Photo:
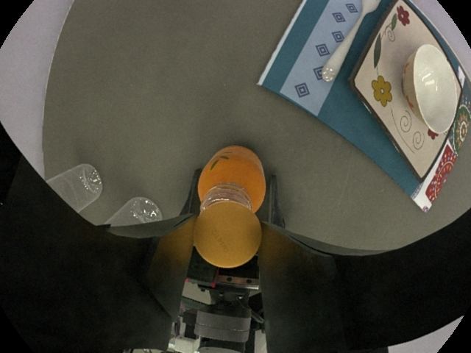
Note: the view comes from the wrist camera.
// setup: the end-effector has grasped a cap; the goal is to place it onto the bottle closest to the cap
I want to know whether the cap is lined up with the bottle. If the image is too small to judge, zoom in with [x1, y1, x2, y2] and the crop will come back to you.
[160, 190, 280, 310]
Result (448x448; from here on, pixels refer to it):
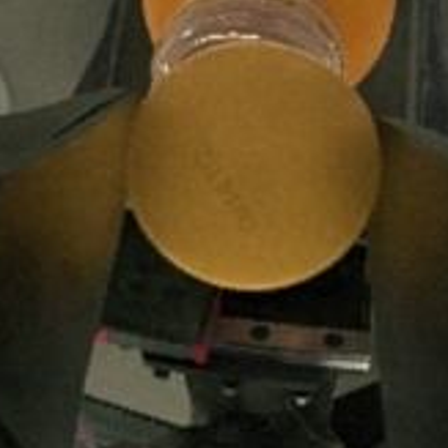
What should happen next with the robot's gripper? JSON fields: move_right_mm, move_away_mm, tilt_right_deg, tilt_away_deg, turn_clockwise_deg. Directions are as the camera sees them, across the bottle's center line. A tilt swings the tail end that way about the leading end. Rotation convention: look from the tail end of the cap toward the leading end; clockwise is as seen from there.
{"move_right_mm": -3.7, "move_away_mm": 0.9, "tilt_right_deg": -3, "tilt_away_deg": 28, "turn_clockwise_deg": 0}
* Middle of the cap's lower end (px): (251, 158)
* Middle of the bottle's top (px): (239, 113)
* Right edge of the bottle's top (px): (330, 132)
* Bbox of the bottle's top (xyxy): [149, 32, 332, 183]
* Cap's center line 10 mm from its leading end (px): (253, 170)
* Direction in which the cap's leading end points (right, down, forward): [-0.08, 0.10, 0.99]
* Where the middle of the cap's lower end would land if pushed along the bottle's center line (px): (260, 114)
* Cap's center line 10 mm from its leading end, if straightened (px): (244, 196)
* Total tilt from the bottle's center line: 28 degrees
